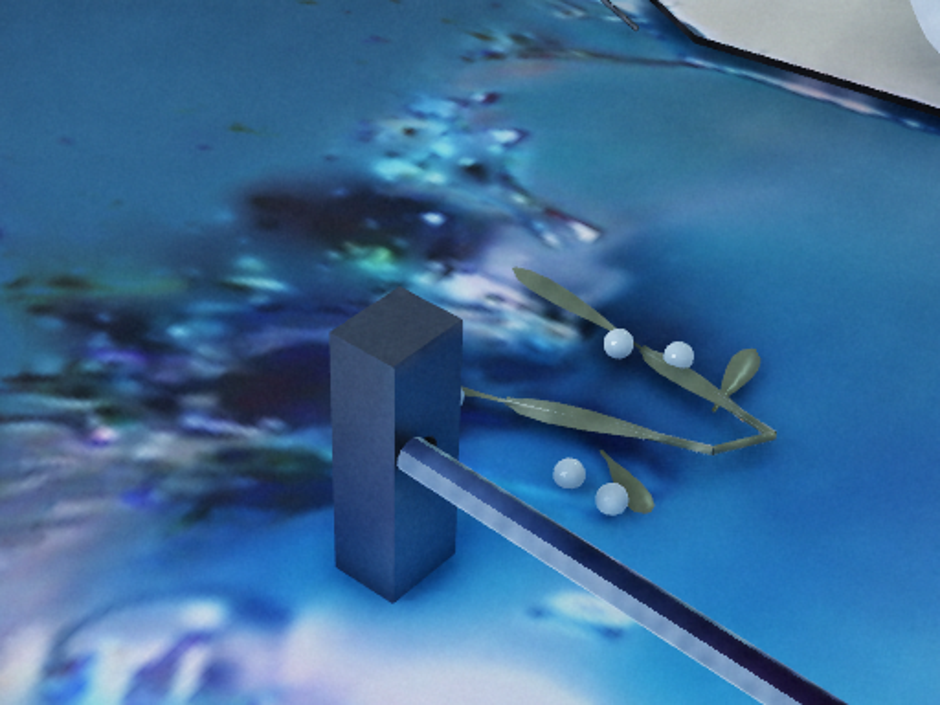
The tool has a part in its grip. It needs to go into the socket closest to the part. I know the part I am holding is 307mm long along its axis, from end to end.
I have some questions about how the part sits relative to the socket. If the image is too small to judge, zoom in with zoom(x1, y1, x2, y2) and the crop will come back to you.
zoom(340, 400, 530, 590)
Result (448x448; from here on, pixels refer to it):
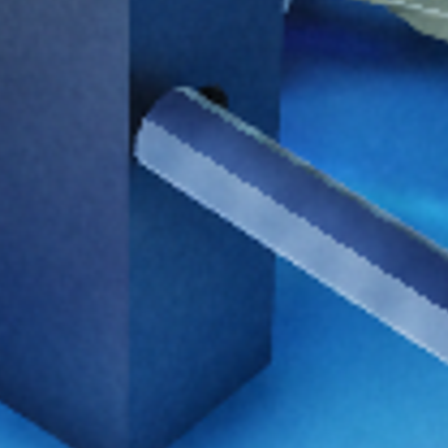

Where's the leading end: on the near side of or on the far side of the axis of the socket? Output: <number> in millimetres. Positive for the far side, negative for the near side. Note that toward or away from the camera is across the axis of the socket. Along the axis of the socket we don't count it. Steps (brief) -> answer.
Leading end at (164, 125), socket at (193, 132)
Gap along the axis ≈ 0.5 mm
Pushed straight in, it lands at (161, 123)
Its miss has a component of 32.1 px to the near side
Scale that way ≈ 4.2 px/mm
Offset = 32.1 / 4.2 = 7.6 mm
Answer: -7.6

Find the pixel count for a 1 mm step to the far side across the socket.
4.1

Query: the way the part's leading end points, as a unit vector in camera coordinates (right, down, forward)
[-0.76, -0.44, 0.47]

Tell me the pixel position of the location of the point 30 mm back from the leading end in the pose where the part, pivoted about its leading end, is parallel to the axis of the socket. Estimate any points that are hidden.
(364, 243)
